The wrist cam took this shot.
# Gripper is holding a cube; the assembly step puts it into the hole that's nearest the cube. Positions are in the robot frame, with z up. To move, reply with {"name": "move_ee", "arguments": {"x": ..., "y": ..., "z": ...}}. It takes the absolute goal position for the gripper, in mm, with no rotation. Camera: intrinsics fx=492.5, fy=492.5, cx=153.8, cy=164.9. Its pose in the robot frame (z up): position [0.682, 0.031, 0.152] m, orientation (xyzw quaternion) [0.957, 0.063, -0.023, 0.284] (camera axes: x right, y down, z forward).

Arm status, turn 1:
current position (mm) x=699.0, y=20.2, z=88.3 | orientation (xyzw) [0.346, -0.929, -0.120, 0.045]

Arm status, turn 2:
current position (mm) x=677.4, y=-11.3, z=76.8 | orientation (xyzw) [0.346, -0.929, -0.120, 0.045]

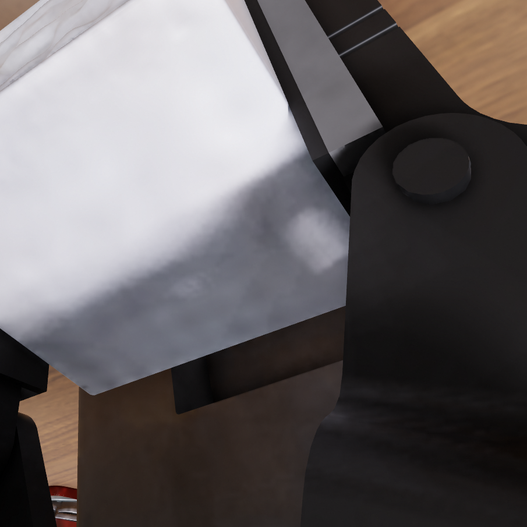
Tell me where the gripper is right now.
x=677.4, y=-11.3, z=76.8
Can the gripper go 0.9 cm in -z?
{"name": "move_ee", "arguments": {"x": 677.4, "y": -11.3, "z": 67.8}}
